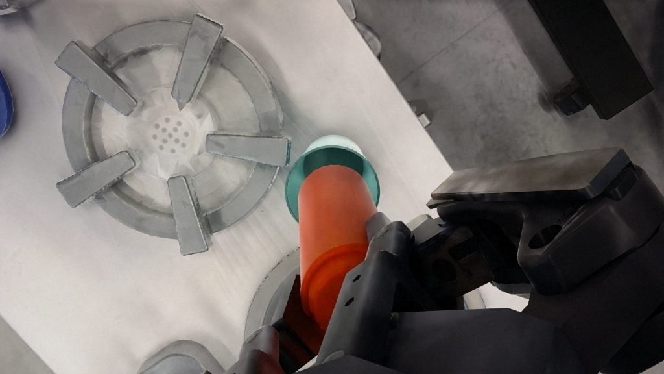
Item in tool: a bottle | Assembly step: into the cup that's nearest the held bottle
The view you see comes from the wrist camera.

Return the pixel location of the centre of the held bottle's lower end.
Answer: x=333, y=197
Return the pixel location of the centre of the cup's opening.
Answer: x=332, y=192
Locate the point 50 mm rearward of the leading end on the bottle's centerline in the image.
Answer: x=344, y=245
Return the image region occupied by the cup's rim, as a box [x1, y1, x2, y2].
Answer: [287, 147, 377, 235]
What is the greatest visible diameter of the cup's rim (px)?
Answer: 91 px
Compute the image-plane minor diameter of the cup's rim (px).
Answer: 87 px
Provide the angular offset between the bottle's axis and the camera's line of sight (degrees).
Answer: 22.1°
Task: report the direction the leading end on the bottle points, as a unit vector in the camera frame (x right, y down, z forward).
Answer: [-0.08, -0.35, 0.93]
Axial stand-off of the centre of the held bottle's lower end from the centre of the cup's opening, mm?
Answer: Unclear from nearly end-on: probably 0 to 24 mm. A side view would settle it.
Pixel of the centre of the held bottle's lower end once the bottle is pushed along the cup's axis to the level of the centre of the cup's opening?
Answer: x=334, y=192
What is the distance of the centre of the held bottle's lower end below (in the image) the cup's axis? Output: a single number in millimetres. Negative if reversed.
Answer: -0.2
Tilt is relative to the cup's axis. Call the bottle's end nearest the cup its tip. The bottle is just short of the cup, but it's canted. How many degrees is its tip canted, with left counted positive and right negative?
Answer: +5.1°
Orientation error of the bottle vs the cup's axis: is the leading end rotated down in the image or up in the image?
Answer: Up
